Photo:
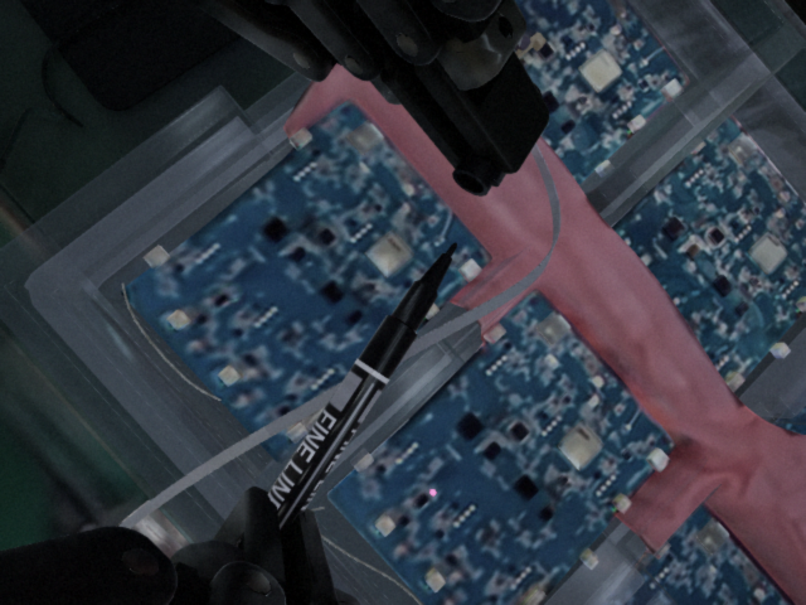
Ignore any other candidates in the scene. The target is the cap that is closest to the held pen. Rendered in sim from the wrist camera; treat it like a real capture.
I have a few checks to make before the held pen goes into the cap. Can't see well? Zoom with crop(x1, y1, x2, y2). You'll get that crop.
crop(370, 170, 560, 360)
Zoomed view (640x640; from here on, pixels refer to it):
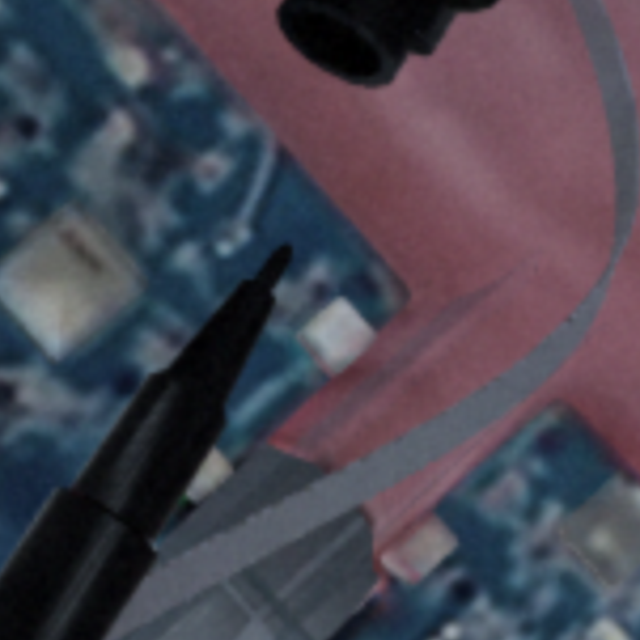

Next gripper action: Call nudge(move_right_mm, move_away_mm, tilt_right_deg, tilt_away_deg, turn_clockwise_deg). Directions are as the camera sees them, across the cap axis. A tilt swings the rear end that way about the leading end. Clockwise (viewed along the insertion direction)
nudge(-5.7, -1.9, 1, -1, 0)
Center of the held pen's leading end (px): [289, 245]
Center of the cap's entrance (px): [335, 43]
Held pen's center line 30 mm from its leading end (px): [82, 559]
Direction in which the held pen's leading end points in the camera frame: [0.55, -0.82, 0.14]
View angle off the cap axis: 64.7°
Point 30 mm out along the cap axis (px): [135, 349]
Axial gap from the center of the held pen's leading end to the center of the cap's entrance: 16 mm
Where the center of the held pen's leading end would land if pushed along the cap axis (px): [389, 90]
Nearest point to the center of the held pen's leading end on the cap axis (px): [233, 200]
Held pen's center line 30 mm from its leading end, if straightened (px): [86, 561]
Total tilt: 1.0°
